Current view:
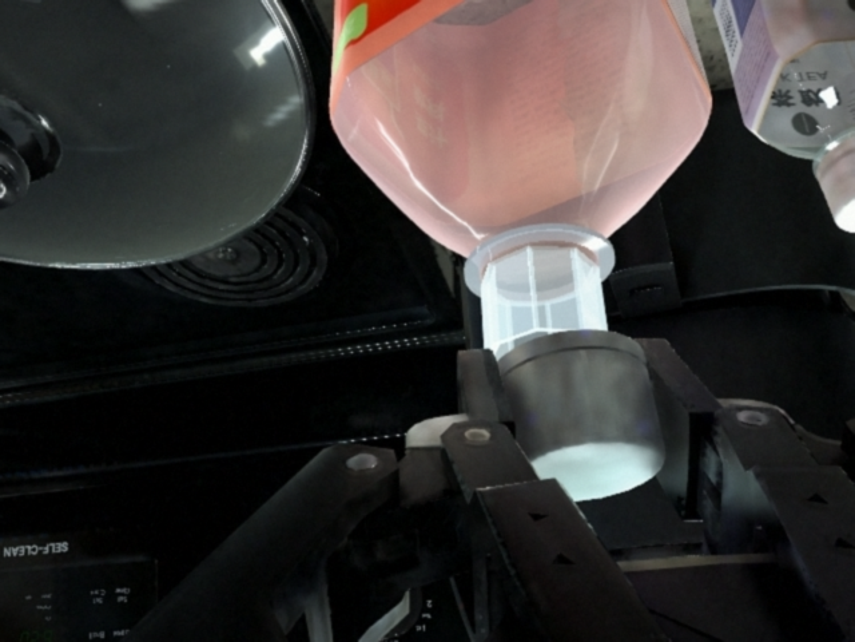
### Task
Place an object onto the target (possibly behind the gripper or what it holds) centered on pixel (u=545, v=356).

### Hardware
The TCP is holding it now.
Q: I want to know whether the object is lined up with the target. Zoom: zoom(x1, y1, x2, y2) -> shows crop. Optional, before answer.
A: zoom(440, 250, 710, 520)
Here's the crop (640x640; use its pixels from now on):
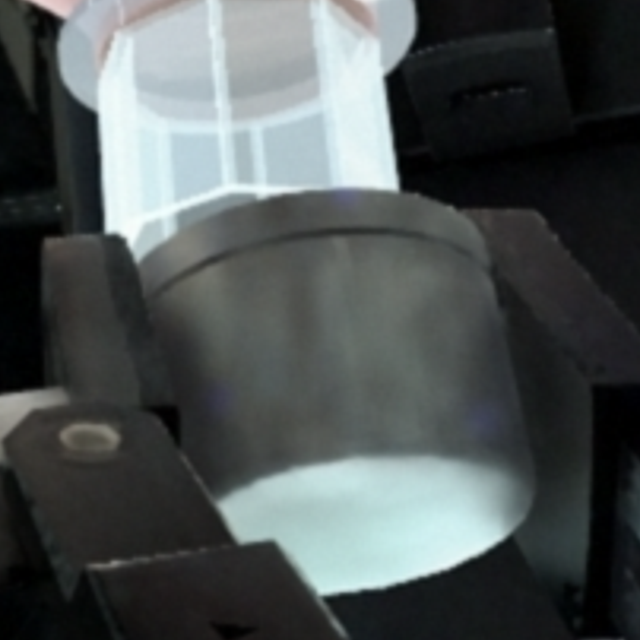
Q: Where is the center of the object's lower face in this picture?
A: (300, 281)
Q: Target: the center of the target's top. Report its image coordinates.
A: (251, 252)
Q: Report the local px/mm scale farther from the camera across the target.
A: 4.8
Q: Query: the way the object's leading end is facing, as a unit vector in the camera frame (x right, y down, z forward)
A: [-0.07, -0.82, 0.57]
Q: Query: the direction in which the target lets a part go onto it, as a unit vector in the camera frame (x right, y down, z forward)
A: [-0.02, -0.88, 0.48]
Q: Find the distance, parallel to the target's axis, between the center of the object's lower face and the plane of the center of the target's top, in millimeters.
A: 4.1 mm
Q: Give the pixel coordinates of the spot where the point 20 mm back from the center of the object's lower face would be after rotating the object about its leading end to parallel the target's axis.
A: (326, 501)
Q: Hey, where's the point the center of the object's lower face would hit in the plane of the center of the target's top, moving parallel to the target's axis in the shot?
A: (295, 239)
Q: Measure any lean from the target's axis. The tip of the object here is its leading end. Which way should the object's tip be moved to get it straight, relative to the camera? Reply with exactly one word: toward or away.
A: toward
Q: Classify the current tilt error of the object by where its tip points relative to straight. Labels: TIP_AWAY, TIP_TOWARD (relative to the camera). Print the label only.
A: TIP_AWAY
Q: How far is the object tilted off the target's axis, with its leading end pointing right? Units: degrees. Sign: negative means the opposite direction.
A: -4
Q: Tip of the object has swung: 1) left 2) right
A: 1
